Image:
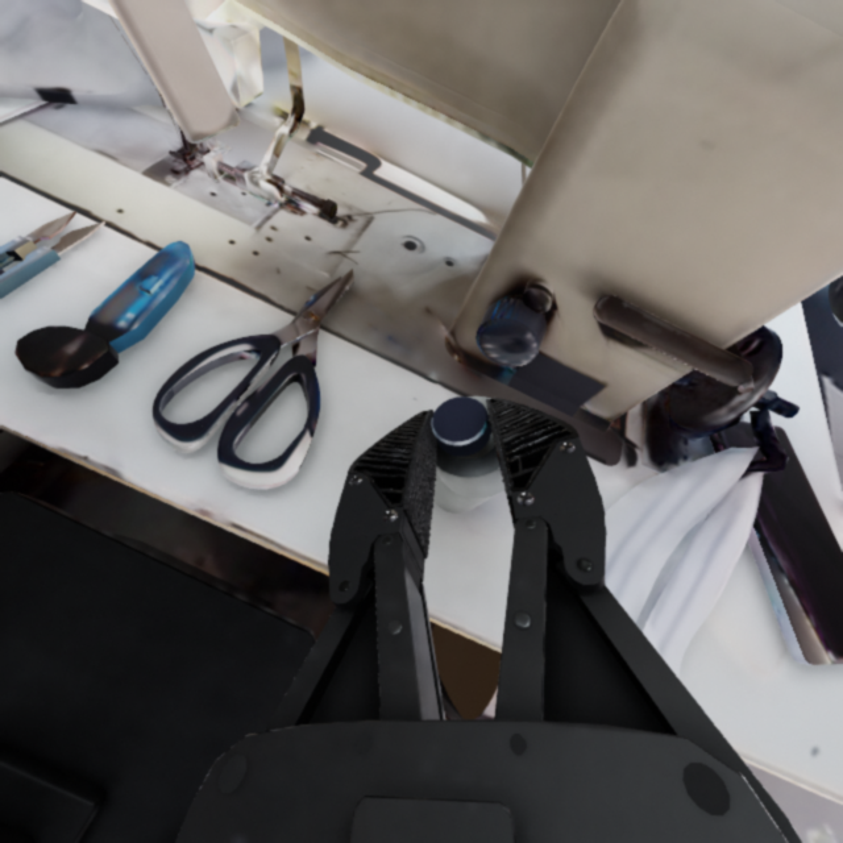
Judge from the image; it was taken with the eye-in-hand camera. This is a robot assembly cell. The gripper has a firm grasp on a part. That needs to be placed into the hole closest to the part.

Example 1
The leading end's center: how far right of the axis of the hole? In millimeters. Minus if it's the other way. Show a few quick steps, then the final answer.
Leading end at [463, 433], hole at [470, 434]
Gap along the axis ≈ 6.3 mm
Pushed straight in, it lands at [465, 439]
Its miss has a component of 6.5 px left
Scale that way ≈ 2.08 px/mm
Offset = 6.5 / 2.08 = 3.1 mm
Final answer: -3.1
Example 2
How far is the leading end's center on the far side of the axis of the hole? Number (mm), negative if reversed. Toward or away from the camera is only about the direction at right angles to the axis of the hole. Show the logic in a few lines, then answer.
Leading end at [463, 433], hole at [470, 434]
Gap along the axis ≈ 6.3 mm
Pushed straight in, it lands at [465, 439]
Its miss has a component of 3.8 px closer to the camera
Scale that way ≈ 1.78 px/mm
Offset = 3.8 / 1.78 = 2.1 mm
Final answer: -2.1
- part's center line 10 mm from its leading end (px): [460, 422]
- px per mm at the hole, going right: 2.1
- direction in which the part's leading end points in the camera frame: [0.25, 0.51, 0.82]
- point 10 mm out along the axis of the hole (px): [467, 423]
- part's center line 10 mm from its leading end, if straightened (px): [459, 422]
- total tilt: 1 degree
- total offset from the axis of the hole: 3.8 mm
